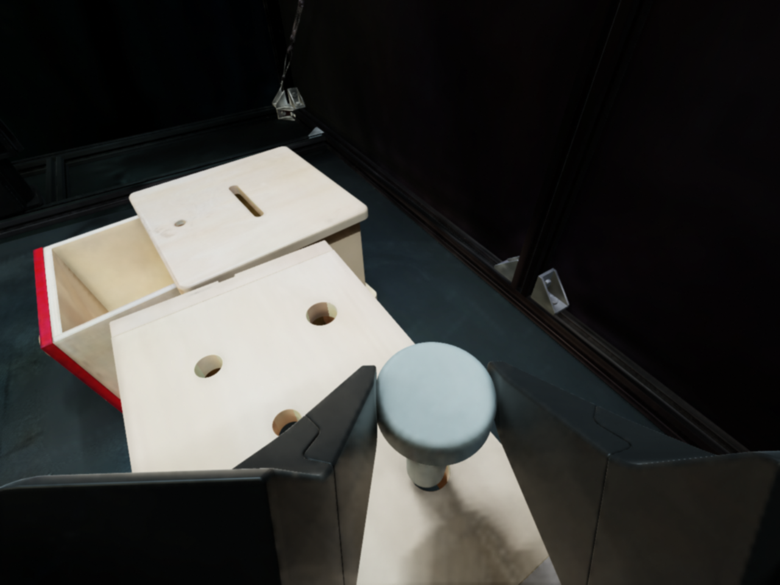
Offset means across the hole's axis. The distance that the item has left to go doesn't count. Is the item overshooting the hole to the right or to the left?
left
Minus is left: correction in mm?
1 mm
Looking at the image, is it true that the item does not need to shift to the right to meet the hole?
No
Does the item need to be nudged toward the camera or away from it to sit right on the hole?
Away from it
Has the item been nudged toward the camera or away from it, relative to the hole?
Toward it
